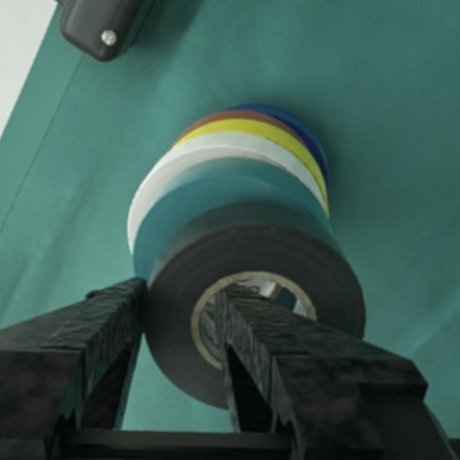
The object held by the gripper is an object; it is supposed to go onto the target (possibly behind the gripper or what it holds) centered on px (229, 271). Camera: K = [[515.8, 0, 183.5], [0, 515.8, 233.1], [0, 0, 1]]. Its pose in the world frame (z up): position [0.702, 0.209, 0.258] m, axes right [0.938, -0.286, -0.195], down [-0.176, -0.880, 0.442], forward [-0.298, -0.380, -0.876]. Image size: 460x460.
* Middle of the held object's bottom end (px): [249, 295]
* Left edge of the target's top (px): [130, 251]
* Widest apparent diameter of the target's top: 206 px
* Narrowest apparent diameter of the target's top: 176 px
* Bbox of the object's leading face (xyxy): [150, 201, 351, 376]
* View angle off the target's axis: 31°
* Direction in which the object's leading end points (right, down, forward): [0.05, -0.39, 0.92]
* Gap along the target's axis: 7.3 mm
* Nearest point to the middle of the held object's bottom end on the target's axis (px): [227, 282]
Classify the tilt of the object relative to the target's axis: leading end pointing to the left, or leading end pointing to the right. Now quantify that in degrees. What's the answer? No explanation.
8° left
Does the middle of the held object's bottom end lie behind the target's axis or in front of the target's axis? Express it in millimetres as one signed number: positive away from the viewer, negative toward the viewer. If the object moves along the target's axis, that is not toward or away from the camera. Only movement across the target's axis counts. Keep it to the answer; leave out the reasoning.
3.2
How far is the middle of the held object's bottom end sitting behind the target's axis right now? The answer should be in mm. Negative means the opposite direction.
3.2
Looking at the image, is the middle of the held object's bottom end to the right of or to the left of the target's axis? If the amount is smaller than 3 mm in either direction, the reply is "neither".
Right
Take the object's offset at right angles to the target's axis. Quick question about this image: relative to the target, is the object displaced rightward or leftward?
It's displaced rightward.
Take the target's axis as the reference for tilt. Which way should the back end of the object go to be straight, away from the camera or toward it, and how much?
Away from the camera, 5 degrees.
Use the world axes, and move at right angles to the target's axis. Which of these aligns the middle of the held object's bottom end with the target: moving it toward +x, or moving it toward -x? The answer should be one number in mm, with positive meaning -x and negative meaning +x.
6.0
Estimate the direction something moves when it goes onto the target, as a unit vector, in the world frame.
[0.00, 0.00, -1.00]
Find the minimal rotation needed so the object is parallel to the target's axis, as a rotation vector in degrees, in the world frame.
[1, -9, 0]
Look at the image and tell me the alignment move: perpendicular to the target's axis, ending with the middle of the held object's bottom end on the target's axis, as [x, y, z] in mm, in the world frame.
[-6.0, 6.1, 0.0]
